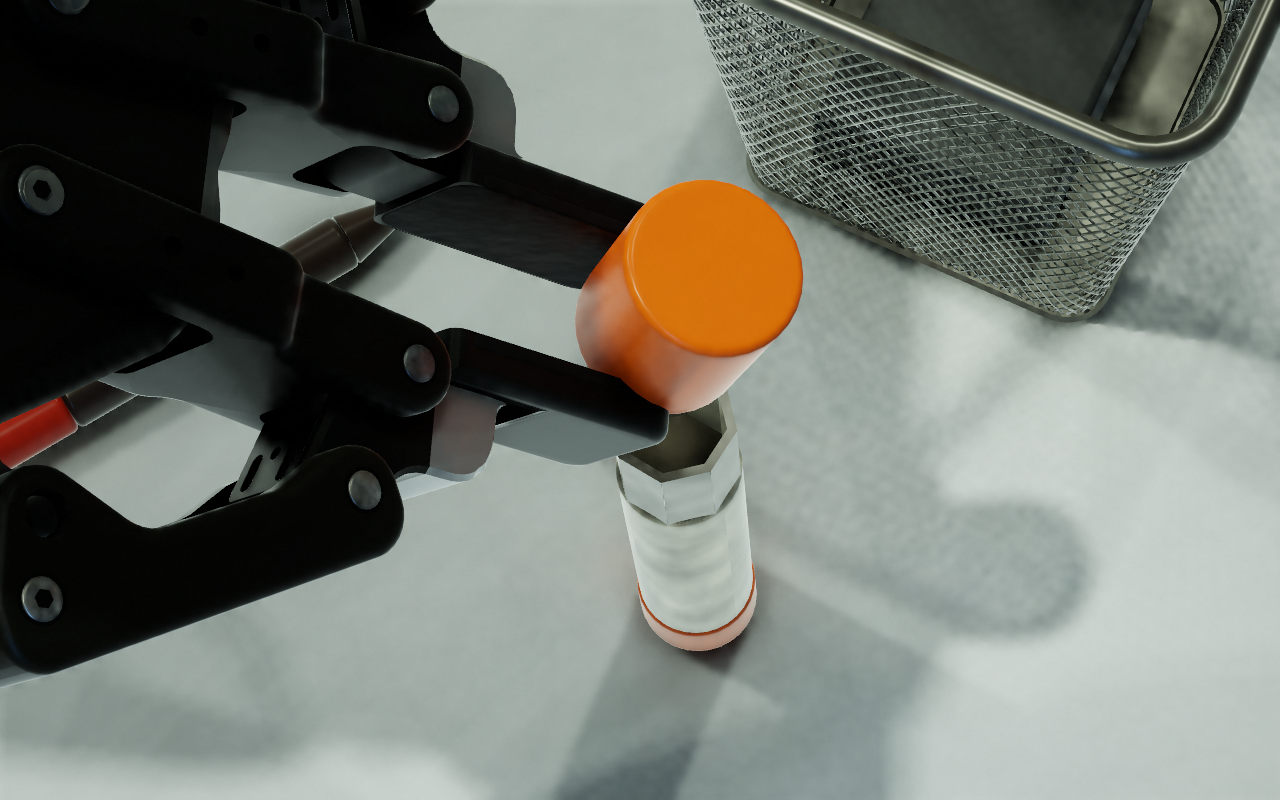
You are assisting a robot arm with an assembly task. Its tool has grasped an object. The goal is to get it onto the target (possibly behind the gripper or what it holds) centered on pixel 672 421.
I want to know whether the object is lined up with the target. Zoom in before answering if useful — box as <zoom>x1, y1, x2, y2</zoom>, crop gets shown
<zoom>490, 230, 910, 650</zoom>
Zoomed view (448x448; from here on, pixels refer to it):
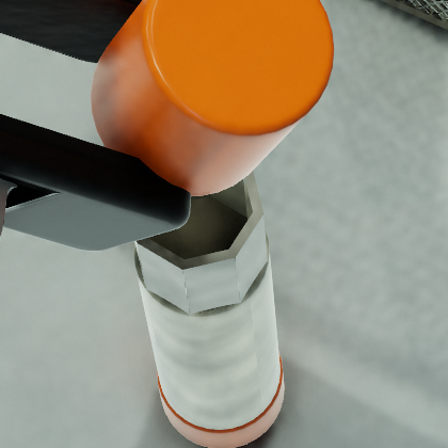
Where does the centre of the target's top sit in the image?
[194, 204]
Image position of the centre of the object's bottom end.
[180, 107]
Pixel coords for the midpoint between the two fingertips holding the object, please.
[154, 119]
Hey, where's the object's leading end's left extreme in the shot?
[88, 110]
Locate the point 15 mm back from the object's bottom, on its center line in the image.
[214, 68]
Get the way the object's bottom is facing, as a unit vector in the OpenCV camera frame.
[-0.27, 0.30, 0.91]
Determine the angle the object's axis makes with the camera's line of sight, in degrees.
25
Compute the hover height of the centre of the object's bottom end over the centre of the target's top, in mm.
38.1
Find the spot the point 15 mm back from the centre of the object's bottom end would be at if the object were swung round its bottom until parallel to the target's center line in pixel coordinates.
[175, 65]
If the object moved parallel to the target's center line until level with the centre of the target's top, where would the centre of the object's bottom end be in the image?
[192, 204]
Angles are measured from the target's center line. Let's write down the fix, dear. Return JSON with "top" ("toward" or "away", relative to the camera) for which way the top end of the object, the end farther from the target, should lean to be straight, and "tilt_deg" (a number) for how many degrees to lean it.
{"top": "away", "tilt_deg": 3}
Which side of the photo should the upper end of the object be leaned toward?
The left.
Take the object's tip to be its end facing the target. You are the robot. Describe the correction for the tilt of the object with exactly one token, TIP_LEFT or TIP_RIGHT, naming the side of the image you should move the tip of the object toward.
TIP_RIGHT
